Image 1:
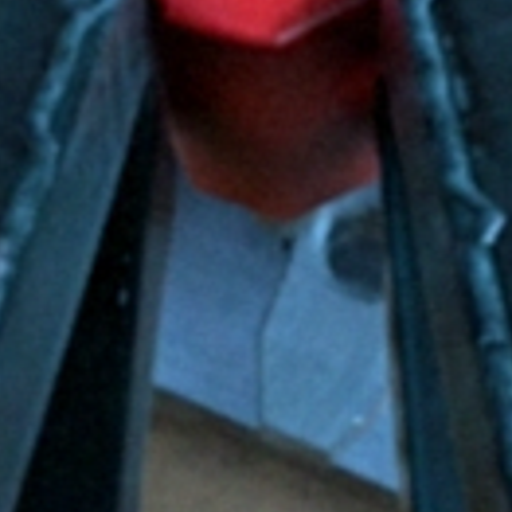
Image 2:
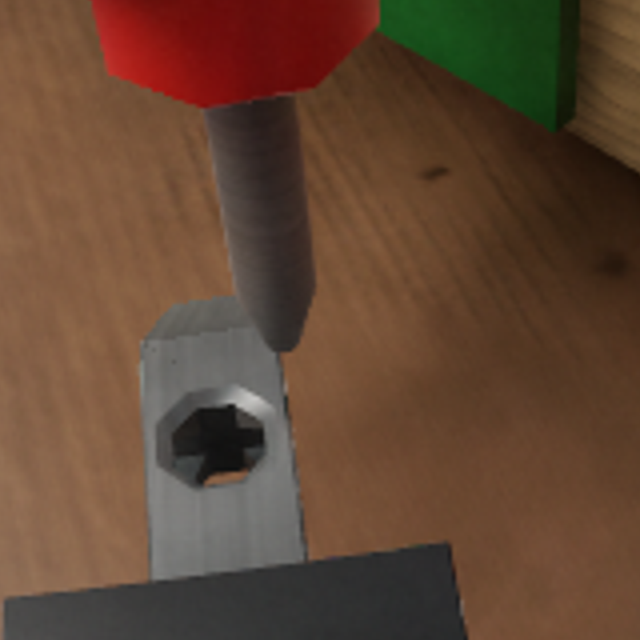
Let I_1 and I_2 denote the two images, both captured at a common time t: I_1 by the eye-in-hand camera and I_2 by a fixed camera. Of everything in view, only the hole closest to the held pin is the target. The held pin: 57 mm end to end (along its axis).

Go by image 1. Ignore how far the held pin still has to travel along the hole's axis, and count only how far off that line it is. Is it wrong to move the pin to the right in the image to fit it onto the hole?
No
